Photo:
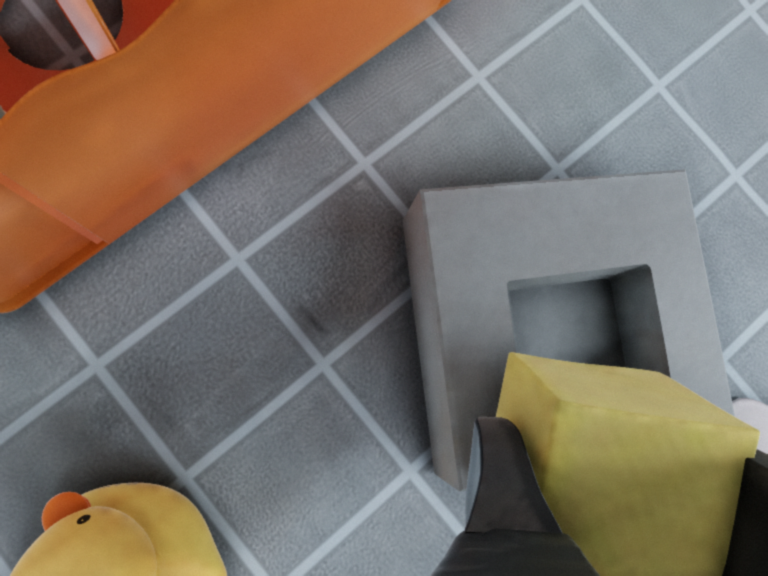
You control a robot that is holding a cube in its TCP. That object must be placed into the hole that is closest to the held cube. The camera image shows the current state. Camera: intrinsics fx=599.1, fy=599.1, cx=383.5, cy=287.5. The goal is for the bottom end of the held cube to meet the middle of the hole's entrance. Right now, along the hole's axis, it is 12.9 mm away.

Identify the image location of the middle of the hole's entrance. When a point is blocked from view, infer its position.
(591, 349)
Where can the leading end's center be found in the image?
(568, 436)
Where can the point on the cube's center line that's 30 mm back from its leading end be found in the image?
(622, 499)
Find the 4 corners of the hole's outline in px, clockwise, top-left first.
(504, 278), (650, 263), (679, 420), (529, 441)
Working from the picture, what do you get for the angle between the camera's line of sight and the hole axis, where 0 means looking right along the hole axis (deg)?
26 degrees
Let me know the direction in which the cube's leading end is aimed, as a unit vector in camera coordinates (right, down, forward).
[0.00, -0.11, 0.99]
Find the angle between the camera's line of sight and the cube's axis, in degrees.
26 degrees
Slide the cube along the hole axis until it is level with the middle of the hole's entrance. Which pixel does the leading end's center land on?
(545, 432)
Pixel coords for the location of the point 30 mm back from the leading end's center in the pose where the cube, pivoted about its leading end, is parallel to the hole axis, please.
(642, 450)
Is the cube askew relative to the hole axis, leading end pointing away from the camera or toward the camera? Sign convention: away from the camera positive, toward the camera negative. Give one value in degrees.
+6
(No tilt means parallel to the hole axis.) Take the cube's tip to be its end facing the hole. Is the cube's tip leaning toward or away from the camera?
It's leaning away from the camera.
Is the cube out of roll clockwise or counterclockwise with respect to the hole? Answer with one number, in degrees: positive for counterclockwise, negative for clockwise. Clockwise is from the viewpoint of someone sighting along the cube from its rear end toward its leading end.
-15
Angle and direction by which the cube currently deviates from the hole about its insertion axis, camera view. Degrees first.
15° clockwise
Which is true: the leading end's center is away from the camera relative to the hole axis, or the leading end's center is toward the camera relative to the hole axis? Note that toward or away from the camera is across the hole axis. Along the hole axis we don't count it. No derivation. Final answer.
toward
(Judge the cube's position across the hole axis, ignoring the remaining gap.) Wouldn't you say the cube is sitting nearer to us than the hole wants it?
Yes
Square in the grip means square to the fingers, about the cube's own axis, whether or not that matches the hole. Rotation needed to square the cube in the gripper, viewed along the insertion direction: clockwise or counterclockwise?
Counterclockwise
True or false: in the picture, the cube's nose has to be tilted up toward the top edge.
False
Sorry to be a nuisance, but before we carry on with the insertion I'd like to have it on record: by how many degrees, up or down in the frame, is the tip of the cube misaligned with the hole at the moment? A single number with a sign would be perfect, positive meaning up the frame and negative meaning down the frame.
+16°
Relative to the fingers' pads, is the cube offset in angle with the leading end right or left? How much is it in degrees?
0 degrees
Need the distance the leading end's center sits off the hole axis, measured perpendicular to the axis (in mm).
24 mm
